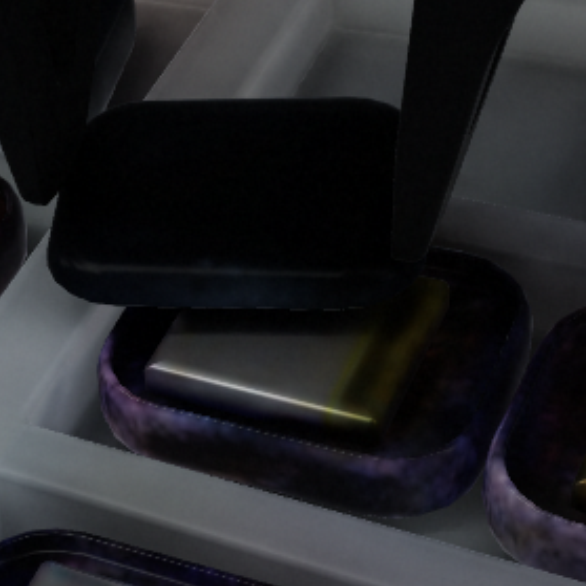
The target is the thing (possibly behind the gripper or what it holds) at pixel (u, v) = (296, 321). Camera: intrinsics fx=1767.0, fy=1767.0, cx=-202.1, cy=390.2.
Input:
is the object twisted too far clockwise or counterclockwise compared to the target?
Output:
counterclockwise
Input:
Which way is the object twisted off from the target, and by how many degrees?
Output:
Counterclockwise, 18°
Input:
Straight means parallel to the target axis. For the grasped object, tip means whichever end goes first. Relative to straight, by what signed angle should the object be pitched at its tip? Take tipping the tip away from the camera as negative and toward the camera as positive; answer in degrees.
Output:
+2°
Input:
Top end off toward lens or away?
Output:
toward
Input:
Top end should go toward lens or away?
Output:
away
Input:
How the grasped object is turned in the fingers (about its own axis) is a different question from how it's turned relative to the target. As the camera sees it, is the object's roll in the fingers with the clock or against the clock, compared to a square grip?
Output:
against the clock
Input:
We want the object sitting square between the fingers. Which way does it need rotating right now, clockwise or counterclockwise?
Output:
It needs rotating clockwise, by 11°.
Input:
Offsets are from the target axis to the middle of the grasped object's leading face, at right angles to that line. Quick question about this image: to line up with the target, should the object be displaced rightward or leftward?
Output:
It should be displaced rightward.
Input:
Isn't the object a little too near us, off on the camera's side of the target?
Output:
No
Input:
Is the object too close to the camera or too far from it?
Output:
Too far
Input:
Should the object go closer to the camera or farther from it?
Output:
Closer
